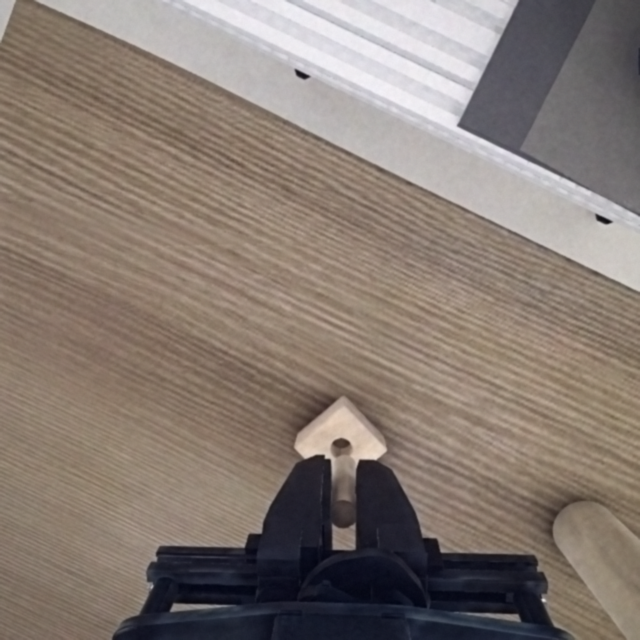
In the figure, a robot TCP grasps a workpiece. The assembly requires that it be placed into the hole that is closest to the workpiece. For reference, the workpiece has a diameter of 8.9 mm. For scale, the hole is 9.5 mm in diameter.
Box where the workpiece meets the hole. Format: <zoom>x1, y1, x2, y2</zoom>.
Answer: <zoom>260, 410, 390, 540</zoom>
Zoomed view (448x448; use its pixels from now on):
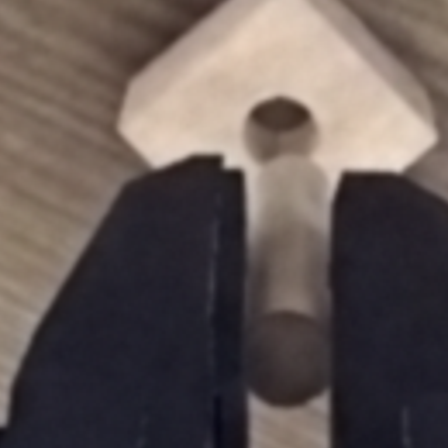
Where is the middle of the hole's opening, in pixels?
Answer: [280, 135]
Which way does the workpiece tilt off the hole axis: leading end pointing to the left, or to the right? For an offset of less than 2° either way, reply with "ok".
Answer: ok
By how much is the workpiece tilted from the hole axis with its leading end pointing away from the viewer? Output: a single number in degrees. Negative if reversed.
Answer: 5
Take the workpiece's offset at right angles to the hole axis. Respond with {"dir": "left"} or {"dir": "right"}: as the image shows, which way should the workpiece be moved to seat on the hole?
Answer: {"dir": "left"}
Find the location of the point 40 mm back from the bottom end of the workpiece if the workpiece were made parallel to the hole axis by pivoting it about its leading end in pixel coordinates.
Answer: [293, 367]
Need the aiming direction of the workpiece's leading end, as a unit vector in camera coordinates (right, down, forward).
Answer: [0.06, -0.03, 1.00]
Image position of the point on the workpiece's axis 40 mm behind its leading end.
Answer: [287, 330]
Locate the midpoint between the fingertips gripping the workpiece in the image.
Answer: [290, 259]
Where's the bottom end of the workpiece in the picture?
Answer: [292, 191]
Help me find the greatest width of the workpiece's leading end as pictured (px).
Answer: 79 px
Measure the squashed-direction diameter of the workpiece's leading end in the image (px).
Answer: 76 px
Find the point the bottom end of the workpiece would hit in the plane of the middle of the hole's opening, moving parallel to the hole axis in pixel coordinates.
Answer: [292, 112]
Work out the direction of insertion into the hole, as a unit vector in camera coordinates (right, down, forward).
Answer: [0.05, -0.12, 0.99]
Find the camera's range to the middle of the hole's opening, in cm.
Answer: 23.0 cm
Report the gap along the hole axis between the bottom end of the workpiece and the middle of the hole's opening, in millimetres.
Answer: 25.1 mm
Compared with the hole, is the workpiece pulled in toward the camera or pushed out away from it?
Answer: Pulled in
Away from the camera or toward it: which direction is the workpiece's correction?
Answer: Away from the camera.
